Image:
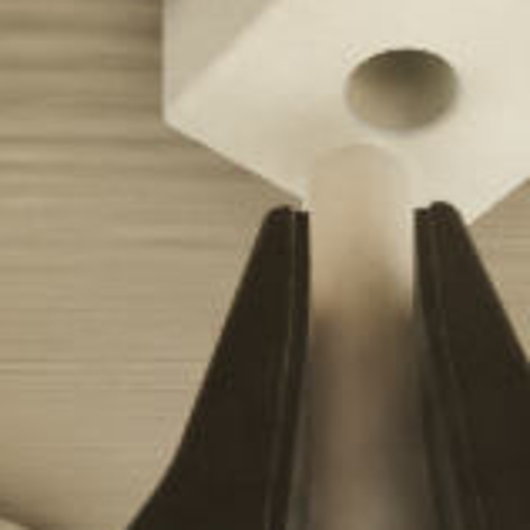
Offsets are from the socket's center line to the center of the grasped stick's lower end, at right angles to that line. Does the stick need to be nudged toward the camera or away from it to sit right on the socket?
Toward it
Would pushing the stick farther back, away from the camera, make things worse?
Yes
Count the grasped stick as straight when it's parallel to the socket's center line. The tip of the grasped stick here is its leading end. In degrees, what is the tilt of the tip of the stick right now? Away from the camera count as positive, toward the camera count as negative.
+12°
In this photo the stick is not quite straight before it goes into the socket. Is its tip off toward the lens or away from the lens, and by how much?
Away from the lens, 12°
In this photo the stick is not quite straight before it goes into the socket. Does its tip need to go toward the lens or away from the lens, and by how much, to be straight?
Toward the lens, 12°
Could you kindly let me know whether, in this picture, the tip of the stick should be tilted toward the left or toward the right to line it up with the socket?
The tip should be tilted toward the left.
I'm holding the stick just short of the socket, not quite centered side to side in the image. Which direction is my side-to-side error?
Leftward.
